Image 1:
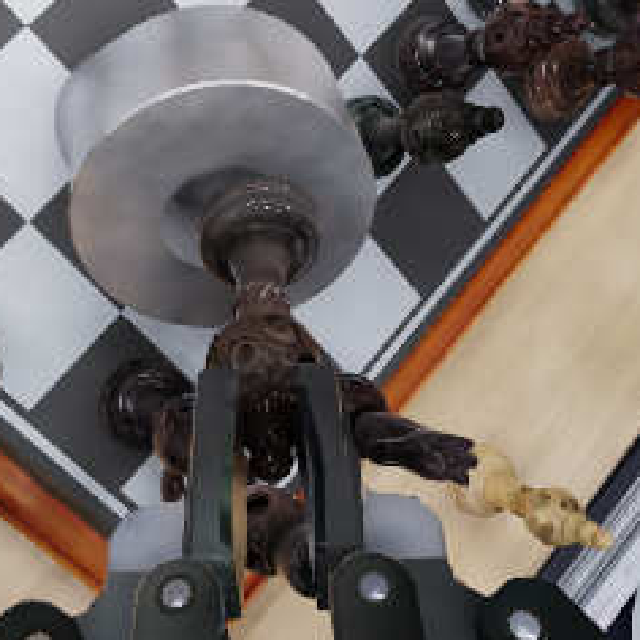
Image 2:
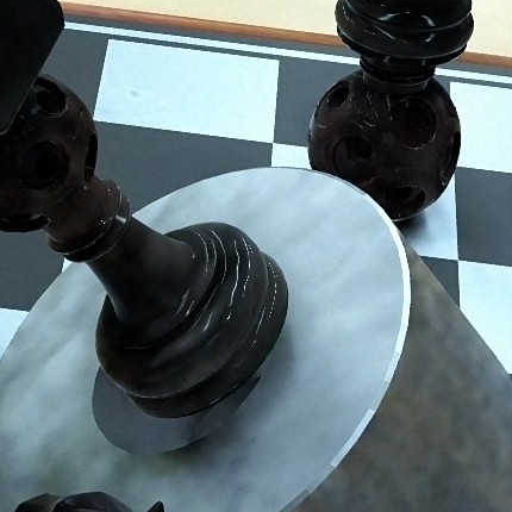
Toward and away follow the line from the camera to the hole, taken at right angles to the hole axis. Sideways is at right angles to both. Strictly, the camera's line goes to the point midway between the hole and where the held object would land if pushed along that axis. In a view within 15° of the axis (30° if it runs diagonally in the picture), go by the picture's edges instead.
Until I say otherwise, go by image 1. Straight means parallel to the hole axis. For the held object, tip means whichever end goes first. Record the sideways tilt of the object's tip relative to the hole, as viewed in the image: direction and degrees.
Right, 6°
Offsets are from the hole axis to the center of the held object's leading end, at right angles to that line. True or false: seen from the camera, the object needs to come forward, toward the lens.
False
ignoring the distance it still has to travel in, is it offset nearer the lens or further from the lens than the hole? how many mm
nearer the lens, 1.2 mm
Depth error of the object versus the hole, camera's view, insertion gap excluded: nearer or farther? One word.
nearer
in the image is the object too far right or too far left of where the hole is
too far right
